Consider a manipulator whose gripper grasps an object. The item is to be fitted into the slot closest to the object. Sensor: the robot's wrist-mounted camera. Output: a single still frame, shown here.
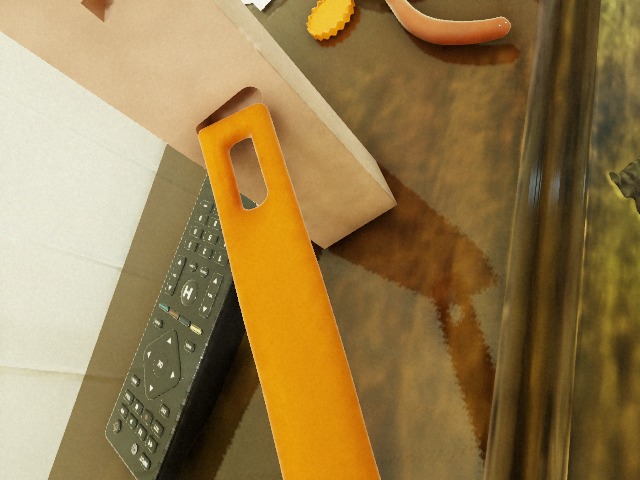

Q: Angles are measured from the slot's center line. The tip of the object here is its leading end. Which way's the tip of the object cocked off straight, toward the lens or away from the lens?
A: Toward
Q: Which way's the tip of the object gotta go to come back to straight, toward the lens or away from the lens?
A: Away
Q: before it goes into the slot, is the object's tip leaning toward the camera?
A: yes
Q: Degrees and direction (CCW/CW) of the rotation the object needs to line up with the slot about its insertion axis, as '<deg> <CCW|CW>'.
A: 12 CCW
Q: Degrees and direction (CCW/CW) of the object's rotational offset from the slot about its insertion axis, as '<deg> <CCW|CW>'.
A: 12 CW
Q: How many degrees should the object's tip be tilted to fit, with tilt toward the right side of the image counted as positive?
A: 2°
